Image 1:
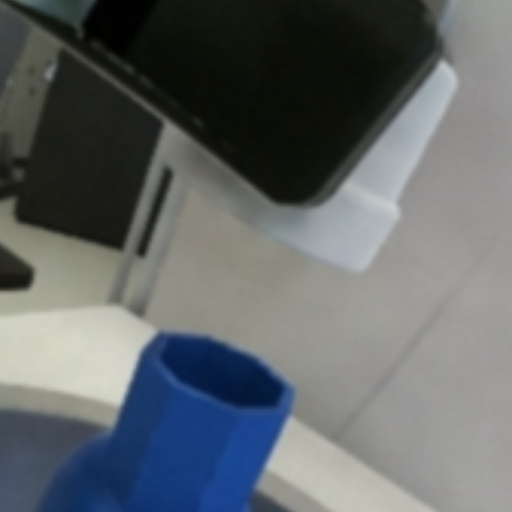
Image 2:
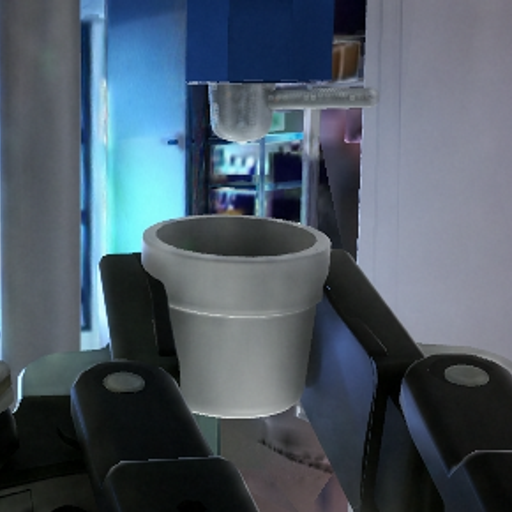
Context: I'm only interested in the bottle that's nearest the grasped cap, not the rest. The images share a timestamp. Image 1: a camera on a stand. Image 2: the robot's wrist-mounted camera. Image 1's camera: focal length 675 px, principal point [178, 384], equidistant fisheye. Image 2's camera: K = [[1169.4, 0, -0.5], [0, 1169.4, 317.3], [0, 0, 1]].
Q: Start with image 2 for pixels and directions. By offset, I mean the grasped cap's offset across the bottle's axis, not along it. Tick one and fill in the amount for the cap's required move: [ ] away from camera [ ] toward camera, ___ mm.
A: Away from camera, 2 mm
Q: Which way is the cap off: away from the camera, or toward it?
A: toward
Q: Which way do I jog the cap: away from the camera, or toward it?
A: away
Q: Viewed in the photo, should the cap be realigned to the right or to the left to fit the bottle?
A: Right
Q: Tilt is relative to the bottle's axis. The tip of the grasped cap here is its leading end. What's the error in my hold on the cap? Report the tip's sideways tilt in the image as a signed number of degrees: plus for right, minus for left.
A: 2°
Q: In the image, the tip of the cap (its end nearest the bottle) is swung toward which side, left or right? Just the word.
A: right
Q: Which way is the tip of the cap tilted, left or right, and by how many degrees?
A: Right, 2 degrees
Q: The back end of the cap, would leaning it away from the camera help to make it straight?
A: No
